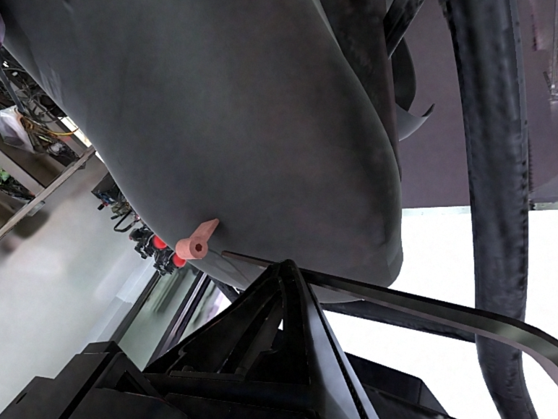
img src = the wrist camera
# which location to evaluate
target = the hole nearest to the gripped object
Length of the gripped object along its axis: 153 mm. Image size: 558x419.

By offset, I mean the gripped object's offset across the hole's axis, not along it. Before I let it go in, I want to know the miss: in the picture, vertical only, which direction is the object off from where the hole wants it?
Down
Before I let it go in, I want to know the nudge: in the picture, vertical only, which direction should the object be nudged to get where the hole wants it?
Up
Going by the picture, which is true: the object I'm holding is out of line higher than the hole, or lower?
lower
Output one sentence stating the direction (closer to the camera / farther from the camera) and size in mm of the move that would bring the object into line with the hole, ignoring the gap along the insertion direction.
Move it 22.1 mm closer to the camera.
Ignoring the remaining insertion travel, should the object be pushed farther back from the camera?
No.
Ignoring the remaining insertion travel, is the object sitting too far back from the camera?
Yes.
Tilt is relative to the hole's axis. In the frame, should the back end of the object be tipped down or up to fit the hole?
up
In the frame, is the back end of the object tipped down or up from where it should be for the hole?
down
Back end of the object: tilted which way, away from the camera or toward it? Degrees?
Toward the camera, 13.7°
